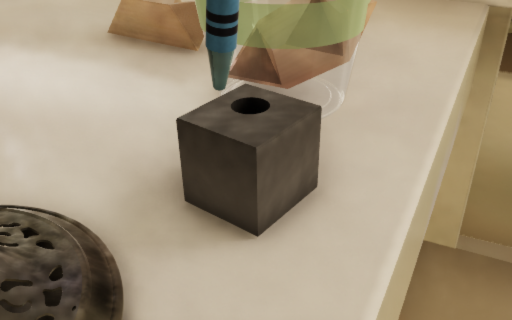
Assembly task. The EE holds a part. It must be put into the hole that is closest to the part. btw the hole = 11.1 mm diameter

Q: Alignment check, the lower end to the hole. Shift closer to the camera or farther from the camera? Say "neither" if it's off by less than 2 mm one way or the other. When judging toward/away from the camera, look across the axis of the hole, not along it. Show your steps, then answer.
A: Lower end at (219, 88), hole at (250, 105)
Gap along the axis ≈ 7.5 mm
Pushed straight in, it lands at (220, 113)
Its miss has a component of 6.9 px closer to the camera
Scale that way ≈ 1.56 px/mm
Offset = 6.9 / 1.56 = 4.4 mm
Final answer: farther
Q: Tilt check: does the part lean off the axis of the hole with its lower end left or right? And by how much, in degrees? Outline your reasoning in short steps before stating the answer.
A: Lower end at (219, 88)
20 mm back along its center line: (222, 18)
If it were straight, that would be at (215, 13)
The difference has a component of 7.3 px right
At about 4.1 px/mm, that's 7.3 / 4.1 = 1.8 mm
Its top leans asin(1.8 / 20) = 5° that way, so its lower end points left
Final answer: left, 5°
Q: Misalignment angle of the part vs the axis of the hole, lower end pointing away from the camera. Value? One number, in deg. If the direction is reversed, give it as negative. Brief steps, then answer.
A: If it were straight, the part would be seen about 67° from end-on
It's seen about 57° from end-on
Its top leans 67 - 57 = 10° closer to the camera, so its lower end points farther from the camera
Final answer: 10
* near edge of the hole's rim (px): (251, 114)
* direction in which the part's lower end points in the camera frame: [-0.08, 0.76, 0.65]
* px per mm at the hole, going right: 3.5
